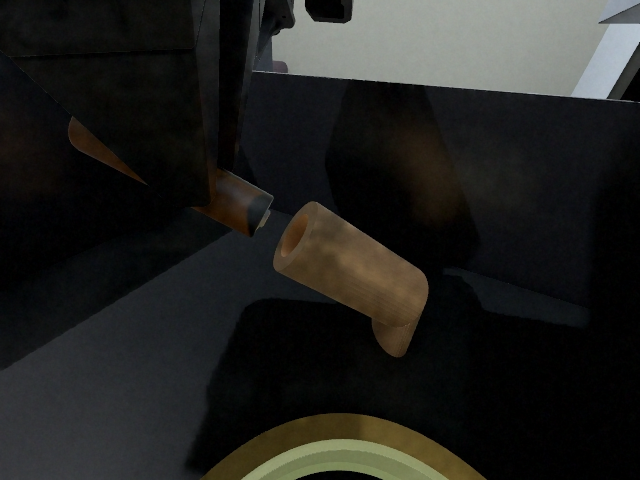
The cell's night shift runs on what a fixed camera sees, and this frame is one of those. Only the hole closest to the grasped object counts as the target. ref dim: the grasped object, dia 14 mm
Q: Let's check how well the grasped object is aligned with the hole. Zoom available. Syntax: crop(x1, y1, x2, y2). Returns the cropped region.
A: crop(200, 140, 360, 300)
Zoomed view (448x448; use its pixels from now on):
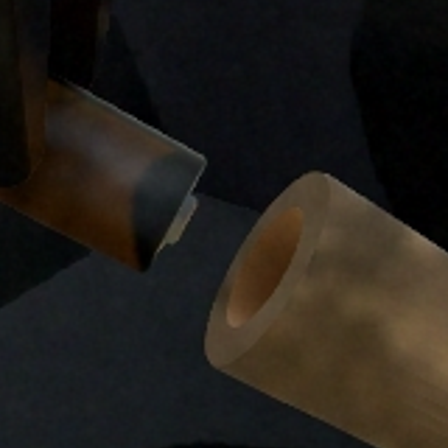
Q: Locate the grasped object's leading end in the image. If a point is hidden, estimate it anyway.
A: (187, 223)
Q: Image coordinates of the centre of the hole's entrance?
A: (263, 266)
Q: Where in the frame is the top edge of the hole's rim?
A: (297, 207)
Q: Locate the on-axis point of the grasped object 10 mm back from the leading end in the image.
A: (100, 176)
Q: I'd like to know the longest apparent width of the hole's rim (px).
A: 135
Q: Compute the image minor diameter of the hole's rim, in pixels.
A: 41
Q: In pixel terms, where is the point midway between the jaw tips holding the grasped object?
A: (23, 136)
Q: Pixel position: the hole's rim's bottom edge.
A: (229, 324)
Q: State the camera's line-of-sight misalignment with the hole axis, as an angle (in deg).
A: 72
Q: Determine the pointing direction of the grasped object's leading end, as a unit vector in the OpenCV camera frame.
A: [0.86, 0.47, 0.20]
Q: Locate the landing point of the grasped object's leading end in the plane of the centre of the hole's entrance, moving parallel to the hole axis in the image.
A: (262, 266)
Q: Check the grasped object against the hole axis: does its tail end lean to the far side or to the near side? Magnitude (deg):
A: 11° to the far side
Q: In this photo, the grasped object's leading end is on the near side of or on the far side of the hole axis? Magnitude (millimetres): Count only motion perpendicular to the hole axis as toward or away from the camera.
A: 0.3 mm to the far side
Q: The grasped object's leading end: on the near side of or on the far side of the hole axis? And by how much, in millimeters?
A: 0.3 mm to the far side
